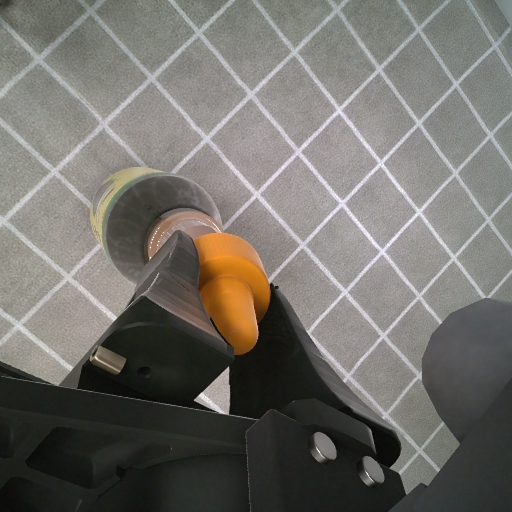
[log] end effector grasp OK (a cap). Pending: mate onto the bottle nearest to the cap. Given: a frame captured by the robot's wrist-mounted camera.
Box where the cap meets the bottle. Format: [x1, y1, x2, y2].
[70, 200, 300, 430]
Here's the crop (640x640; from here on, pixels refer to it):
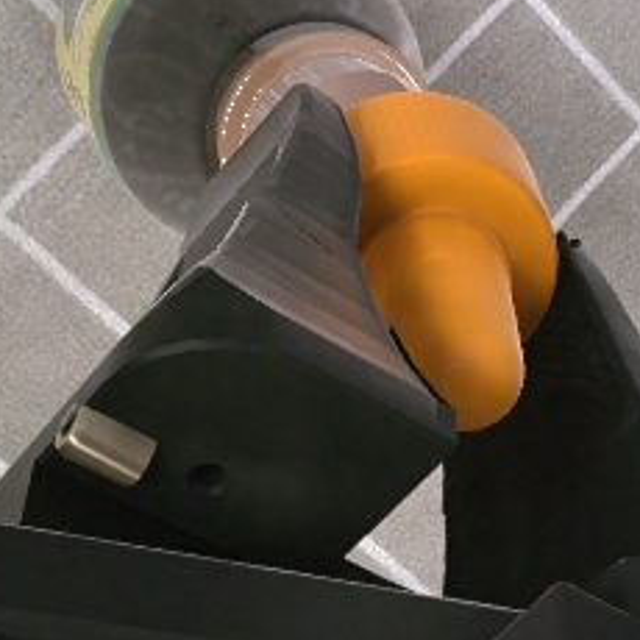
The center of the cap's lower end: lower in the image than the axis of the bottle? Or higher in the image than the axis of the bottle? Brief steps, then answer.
Leading end at (407,210), bottle at (337,147)
Gap along the axis ≈ 31.4 mm
Pushed straight on, it lands at (345,164)
Its miss has a component of 17.0 px toward the bottom of the picture
Scale that way ≈ 7.09 px/mm
Offset = 17.0 / 7.09 = 2.4 mm
Answer: Lower
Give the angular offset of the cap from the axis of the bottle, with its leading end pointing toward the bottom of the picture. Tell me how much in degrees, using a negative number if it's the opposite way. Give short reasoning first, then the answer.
Leading end at (407,210)
30 mm back along its center line: (449,328)
If it were straight, that would be at (485,269)
The difference has a component of 57.9 px toward the bottom of the picture
At about 9.2 px/mm, that's 57.9 / 9.2 = 6.3 mm
Its rear end leans asin(6.3 / 30) = 12° that way, so its leading end points toward the top of the picture
Answer: -12
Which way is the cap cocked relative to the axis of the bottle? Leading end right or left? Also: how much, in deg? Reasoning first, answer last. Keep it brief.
Leading end at (407,210)
30 mm back along its center line: (449,328)
If it were straight, that would be at (485,269)
The difference has a component of 33.5 px left
At about 9.11 px/mm, that's 33.5 / 9.11 = 3.7 mm
Its rear end leans asin(3.7 / 30) = 7° that way, so its leading end points right
Answer: Right, 7 deg
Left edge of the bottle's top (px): (243,153)
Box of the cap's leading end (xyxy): [276, 89, 533, 325]
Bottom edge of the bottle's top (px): (339,239)
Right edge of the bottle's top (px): (428,142)
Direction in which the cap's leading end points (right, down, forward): [-0.21, -0.38, 0.90]
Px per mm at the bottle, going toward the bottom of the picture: 7.1
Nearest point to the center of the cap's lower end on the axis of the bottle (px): (398,191)
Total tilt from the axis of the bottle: 14 deg
